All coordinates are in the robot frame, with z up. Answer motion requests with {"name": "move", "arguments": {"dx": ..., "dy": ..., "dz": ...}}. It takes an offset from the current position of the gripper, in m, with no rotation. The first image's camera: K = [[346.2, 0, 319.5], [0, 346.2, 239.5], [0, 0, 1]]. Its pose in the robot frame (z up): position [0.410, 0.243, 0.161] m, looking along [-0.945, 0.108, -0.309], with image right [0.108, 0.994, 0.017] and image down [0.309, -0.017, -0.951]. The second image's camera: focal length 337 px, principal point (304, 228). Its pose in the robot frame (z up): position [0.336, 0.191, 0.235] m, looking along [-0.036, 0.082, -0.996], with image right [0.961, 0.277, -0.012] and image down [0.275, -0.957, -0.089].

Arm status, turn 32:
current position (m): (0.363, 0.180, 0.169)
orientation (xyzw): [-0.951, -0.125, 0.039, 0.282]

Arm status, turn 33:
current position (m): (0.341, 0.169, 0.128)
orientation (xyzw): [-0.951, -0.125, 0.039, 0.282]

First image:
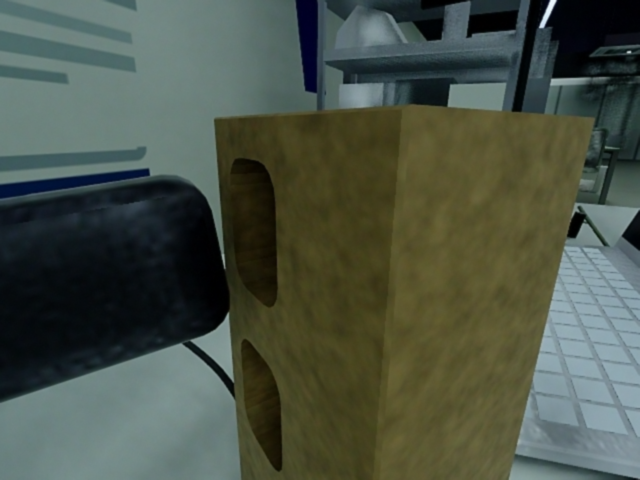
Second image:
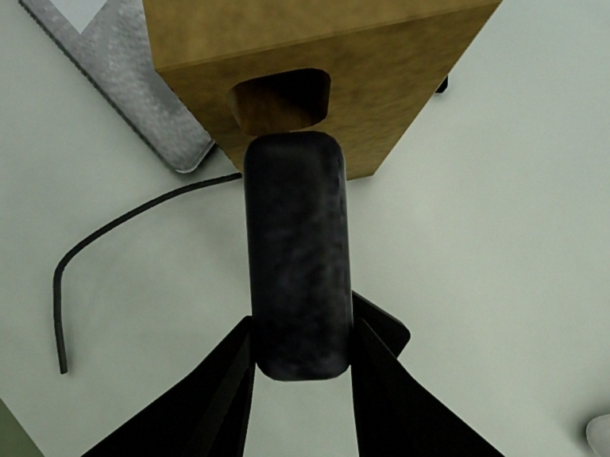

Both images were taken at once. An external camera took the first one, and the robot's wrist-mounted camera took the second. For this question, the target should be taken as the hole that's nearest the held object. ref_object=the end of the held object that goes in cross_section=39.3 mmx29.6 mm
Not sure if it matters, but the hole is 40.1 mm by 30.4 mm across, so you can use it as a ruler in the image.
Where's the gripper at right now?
(0.341, 0.169, 0.128)

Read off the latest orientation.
[-0.951, -0.125, 0.039, 0.282]

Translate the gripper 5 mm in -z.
{"name": "move", "arguments": {"dx": 0.000, "dy": 0.000, "dz": -0.005}}

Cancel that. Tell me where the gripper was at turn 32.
(0.363, 0.180, 0.169)
